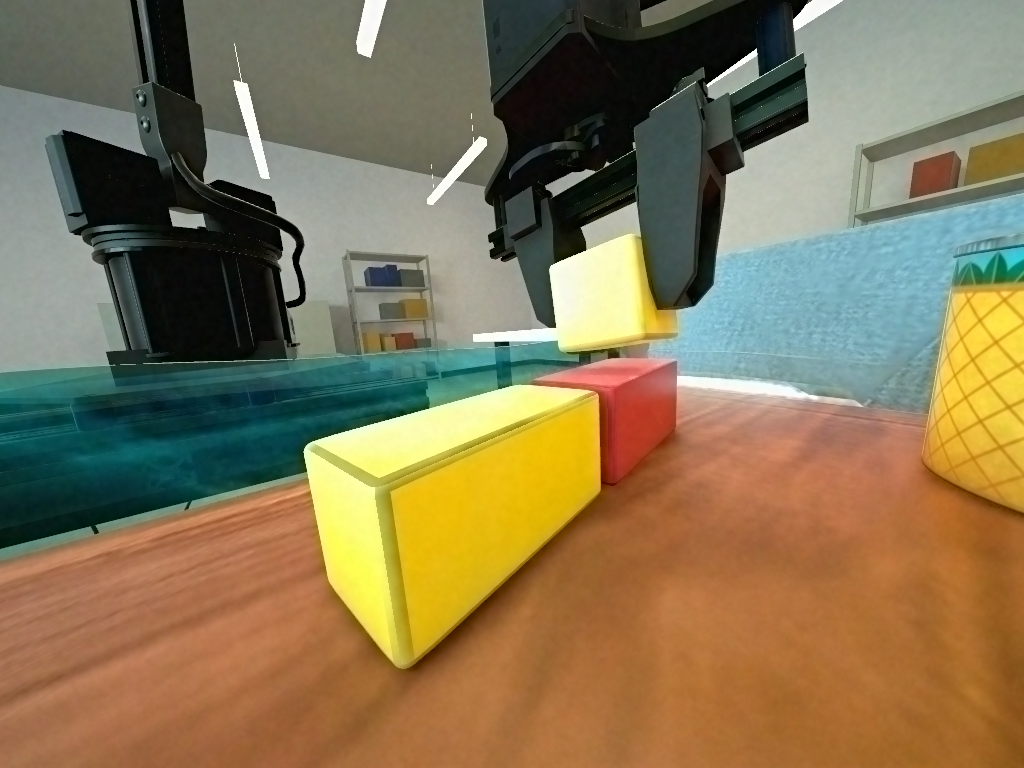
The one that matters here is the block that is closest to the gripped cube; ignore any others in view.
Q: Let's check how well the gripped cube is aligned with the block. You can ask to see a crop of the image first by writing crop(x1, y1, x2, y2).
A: crop(430, 210, 720, 500)
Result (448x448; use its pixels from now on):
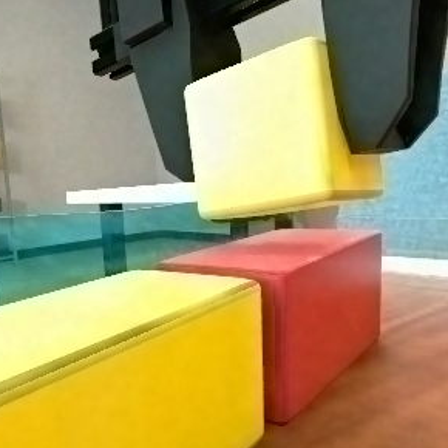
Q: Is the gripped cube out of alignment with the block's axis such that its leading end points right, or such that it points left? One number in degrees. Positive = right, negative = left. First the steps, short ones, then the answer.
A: Leading end at (291, 209)
20 mm back along its center line: (281, 116)
If it were straight, that would be at (290, 113)
The difference has a component of 9.1 px left
At about 4.98 px/mm, that's 9.1 / 4.98 = 1.8 mm
Its rear end leans asin(1.8 / 20) = 5° that way, so its leading end points right
=> 5
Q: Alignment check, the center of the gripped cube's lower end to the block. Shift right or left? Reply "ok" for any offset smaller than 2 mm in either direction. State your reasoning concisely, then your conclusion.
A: Leading end at (291, 209), block at (280, 244)
Gap along the axis ≈ 8.5 mm
Pushed straight on, it lands at (291, 248)
Its miss has a component of 11.6 px right
Scale that way ≈ 4.63 px/mm
Offset = 11.6 / 4.63 = 2.5 mm
=> Left
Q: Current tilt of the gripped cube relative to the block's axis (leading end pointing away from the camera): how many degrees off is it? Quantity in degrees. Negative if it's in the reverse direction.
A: -6
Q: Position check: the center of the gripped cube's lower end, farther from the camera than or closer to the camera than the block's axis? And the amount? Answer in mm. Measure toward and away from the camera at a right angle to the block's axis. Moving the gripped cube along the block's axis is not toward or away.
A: Unclear from this view: somewhere between 13.0 mm closer and 2.0 mm closer. I'd look again from closer, or from another side.
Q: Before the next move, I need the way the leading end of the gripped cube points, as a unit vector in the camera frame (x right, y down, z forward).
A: [0.12, 0.99, 0.04]
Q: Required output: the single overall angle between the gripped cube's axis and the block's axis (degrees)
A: 8 degrees
